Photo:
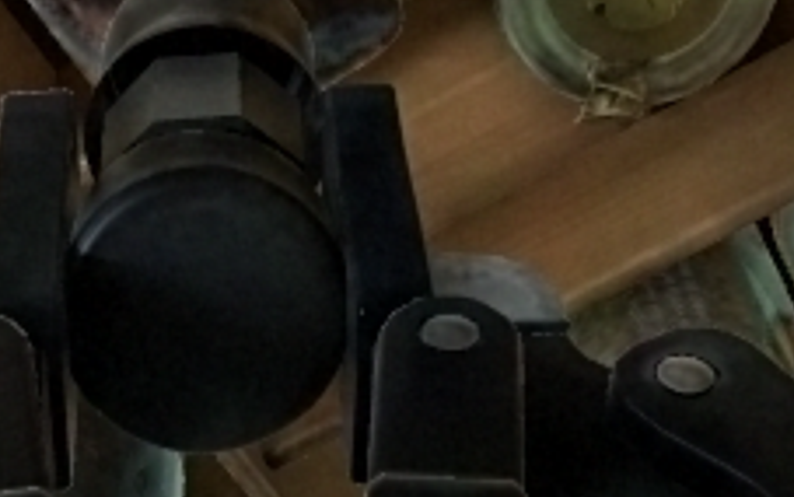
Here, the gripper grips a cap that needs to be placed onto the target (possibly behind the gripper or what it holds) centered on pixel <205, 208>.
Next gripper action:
Swing the cap's tail end 16° away from the viewer, pivoting on its leading end. Move the cap 2.6 mm toward the viewer. Then guide it straight on.
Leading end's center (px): (203, 260)
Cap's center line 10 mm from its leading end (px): (204, 289)
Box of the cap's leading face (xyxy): [69, 128, 337, 388]
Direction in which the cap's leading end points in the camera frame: [-0.06, -0.25, 0.97]
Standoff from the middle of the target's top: 5.9 mm
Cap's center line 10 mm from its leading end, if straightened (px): (203, 315)
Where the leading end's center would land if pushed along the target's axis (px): (203, 230)
